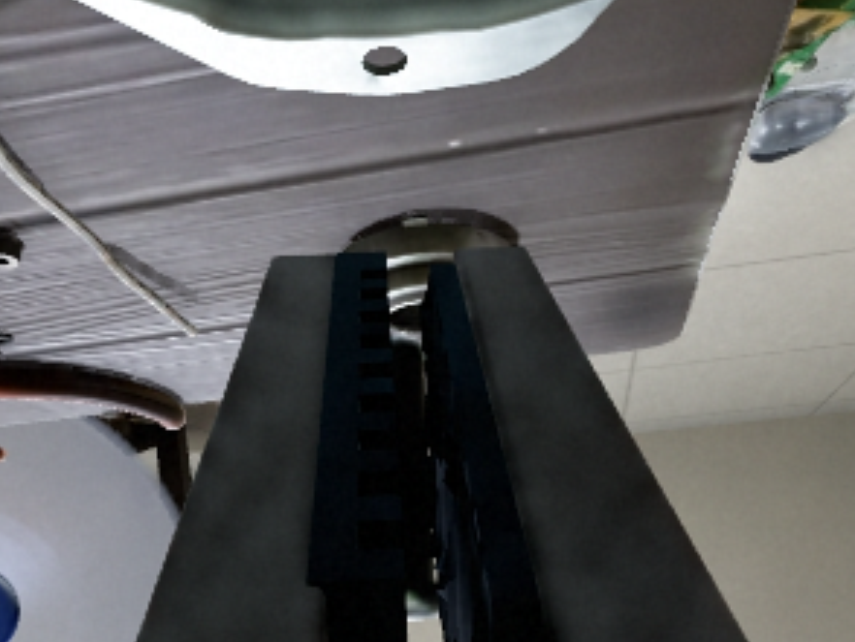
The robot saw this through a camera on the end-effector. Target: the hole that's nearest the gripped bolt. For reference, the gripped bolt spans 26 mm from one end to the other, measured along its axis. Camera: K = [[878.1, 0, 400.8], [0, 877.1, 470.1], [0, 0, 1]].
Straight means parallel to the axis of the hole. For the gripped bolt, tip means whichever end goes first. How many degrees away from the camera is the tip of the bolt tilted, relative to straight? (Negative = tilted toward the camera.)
3°
